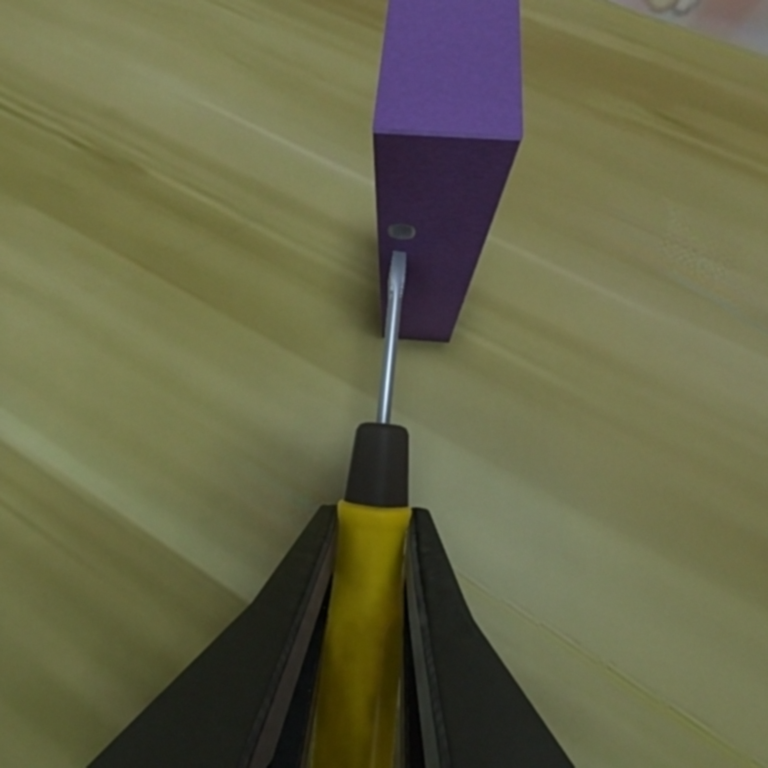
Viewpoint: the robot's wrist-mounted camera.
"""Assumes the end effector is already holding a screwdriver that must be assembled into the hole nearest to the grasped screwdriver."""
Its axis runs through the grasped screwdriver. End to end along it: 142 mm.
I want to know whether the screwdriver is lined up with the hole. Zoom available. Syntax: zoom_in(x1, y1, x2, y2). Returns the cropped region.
zoom_in(340, 190, 500, 350)
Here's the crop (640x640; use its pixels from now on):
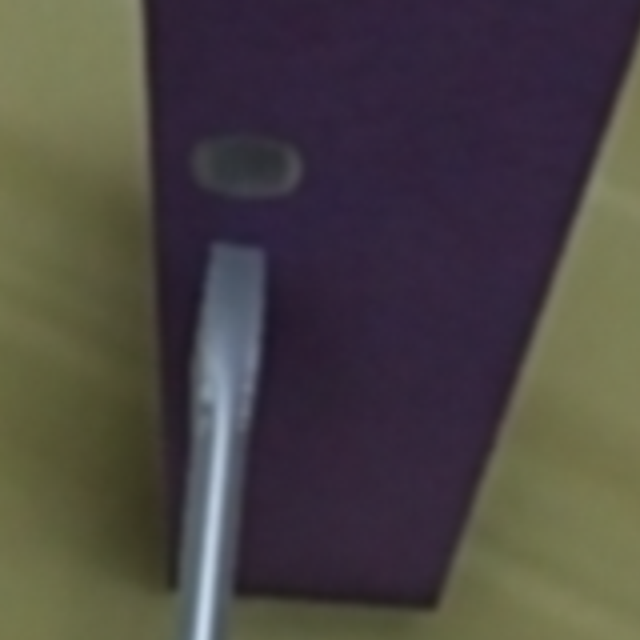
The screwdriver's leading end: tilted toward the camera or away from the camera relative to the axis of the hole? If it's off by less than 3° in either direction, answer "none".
toward
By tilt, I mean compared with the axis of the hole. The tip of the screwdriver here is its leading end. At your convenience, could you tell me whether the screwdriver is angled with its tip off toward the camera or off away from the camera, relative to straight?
Toward
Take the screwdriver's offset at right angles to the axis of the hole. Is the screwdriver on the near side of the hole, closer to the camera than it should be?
No
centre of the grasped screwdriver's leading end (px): (238,248)
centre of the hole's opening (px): (245,167)
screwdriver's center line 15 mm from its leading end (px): (217,464)
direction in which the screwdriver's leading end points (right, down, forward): [0.10, -0.98, 0.16]
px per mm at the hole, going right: 16.2
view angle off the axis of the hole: 51°
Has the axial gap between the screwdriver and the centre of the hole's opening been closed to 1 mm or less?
yes
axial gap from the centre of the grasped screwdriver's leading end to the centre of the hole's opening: 1 mm
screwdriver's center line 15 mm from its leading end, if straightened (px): (220,450)
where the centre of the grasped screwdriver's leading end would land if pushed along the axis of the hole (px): (238,240)
